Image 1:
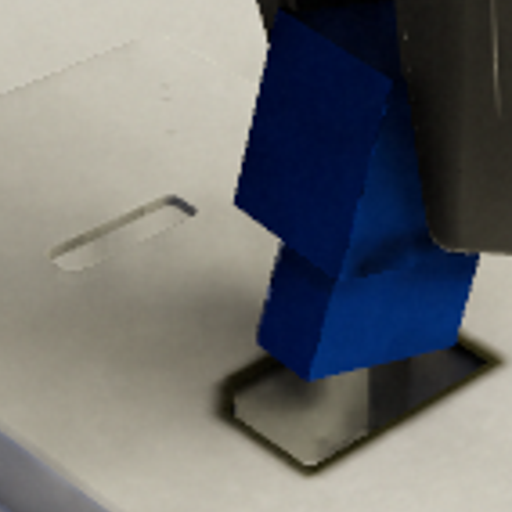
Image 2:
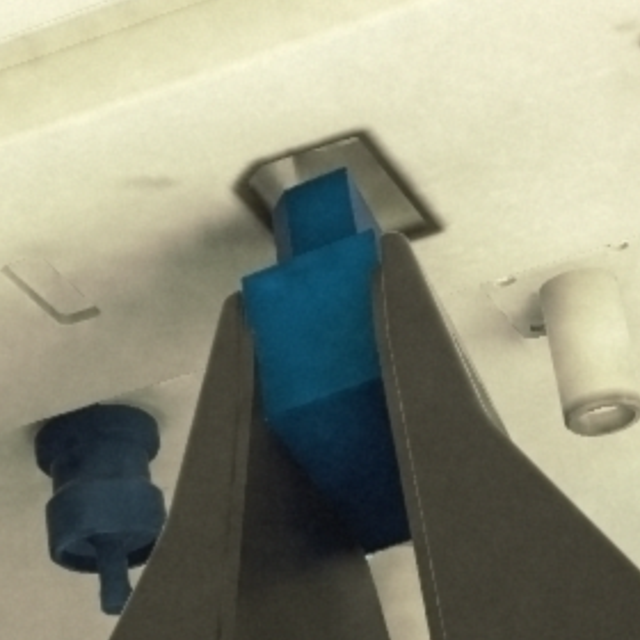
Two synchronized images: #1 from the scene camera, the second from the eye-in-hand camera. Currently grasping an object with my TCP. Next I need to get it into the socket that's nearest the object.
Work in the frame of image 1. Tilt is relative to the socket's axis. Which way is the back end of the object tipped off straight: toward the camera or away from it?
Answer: The back end is tipped away from the camera.
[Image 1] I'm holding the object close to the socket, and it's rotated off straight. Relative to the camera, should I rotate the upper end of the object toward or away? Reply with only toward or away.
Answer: toward
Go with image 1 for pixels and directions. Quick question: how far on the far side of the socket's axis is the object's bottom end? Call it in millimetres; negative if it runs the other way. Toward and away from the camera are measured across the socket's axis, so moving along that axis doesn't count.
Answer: +0.2
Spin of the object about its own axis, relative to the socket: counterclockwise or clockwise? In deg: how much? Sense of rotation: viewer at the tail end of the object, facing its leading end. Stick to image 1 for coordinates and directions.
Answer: clockwise, 1°
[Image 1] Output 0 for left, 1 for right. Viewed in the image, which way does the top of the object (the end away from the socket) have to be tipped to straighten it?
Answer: 0
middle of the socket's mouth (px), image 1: (351, 379)
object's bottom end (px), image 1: (348, 339)
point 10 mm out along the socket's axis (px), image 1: (353, 274)
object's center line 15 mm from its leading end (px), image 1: (397, 166)
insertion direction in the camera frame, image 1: [-0.02, 0.77, 0.64]
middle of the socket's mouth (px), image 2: (335, 203)
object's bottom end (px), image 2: (338, 240)
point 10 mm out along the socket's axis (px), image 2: (353, 300)
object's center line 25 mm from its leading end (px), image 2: (375, 457)
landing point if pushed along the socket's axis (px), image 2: (332, 204)
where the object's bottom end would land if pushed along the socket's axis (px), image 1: (348, 377)
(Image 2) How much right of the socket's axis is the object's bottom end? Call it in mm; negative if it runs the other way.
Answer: -0.3
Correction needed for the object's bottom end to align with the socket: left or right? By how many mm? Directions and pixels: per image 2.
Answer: right, 0.3 mm
